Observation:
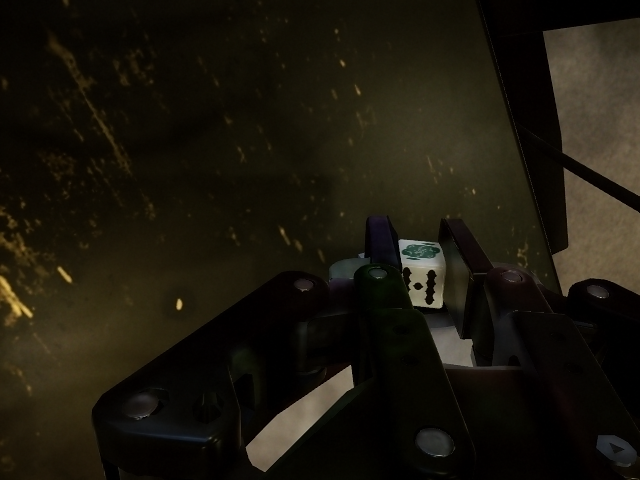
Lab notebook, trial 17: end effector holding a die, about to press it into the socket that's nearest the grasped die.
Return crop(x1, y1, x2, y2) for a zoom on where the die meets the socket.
crop(370, 220, 480, 330)
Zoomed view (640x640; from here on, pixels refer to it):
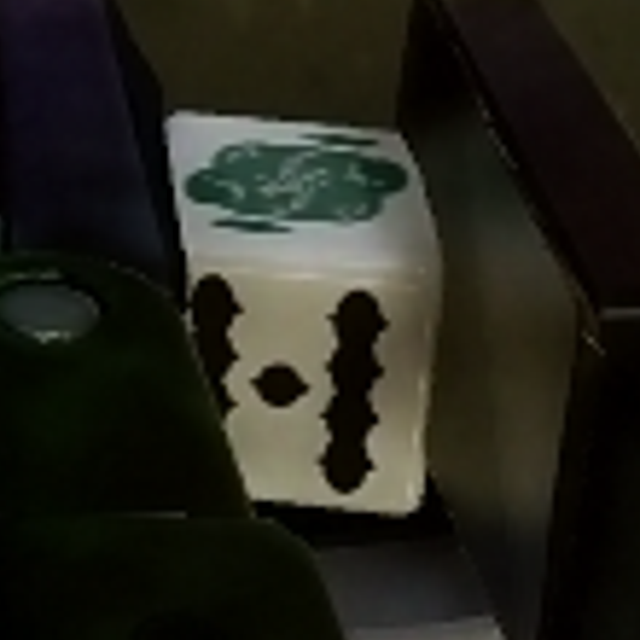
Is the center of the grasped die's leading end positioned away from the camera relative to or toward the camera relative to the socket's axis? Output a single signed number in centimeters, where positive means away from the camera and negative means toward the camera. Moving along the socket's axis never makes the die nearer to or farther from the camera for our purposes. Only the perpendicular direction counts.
-0.46
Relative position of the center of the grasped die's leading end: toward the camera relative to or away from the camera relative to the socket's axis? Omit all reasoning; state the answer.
Toward
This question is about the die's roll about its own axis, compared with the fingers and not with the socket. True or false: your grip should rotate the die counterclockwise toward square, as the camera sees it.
True
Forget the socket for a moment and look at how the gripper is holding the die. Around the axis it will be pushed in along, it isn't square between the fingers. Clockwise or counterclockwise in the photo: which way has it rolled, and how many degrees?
clockwise, 11.5 degrees
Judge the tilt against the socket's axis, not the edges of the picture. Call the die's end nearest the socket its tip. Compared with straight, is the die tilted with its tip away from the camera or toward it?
It's tilted with its tip away from the camera.
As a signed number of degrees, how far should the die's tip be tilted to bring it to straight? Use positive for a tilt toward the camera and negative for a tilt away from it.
+10.3°
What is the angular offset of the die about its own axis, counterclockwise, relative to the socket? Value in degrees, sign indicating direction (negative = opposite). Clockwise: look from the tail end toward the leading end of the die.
-25.8
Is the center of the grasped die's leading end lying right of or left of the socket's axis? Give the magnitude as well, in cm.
Right, 0.02 cm
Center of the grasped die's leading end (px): (278,430)
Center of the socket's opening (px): (272,472)
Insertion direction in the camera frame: [-0.01, 0.96, 0.29]
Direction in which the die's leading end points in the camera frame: [0.01, 0.89, 0.46]
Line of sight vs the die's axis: 57.3°
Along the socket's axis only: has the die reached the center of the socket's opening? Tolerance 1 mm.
No
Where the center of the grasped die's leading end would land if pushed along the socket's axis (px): (273,504)
